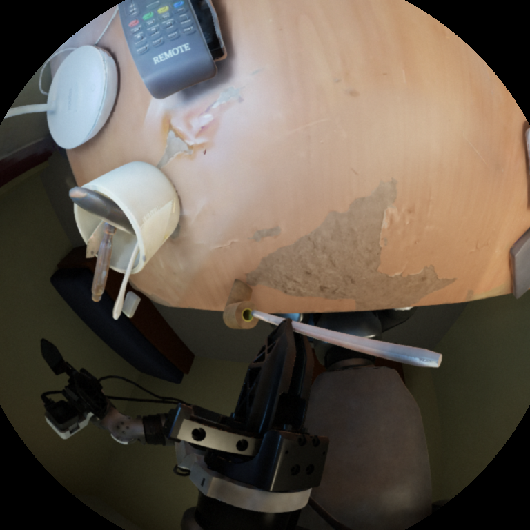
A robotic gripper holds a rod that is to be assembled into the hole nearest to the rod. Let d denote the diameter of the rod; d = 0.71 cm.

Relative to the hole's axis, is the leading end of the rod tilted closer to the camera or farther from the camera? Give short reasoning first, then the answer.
Leading end at (254, 313)
50 mm back along its center line: (277, 321)
If it were straight, that would be at (287, 309)
The difference has a component of 9.3 px closer to the camera
At about 0.96 px/mm, that's 9.3 / 0.96 = 9.7 mm
Its back end leans asin(9.7 / 50) = 11° that way, so its leading end points farther from the camera
Answer: farther
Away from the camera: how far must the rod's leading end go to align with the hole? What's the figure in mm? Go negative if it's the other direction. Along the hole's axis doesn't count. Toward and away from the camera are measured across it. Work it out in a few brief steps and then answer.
Leading end at (254, 313), hole at (247, 314)
Gap along the axis ≈ 2.6 mm
Pushed straight in, it lands at (252, 313)
Its miss has a component of 5.3 px farther from the camera
Scale that way ≈ 0.85 px/mm
Offset = 5.3 / 0.85 = 6.2 mm
Answer: -6.2
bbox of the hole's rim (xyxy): [242, 309, 252, 320]
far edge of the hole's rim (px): (252, 314)
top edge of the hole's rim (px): (247, 309)
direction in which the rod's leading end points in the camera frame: [-0.42, 0.09, 0.90]
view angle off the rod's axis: 23 deg
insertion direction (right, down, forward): [-0.57, 0.25, 0.78]
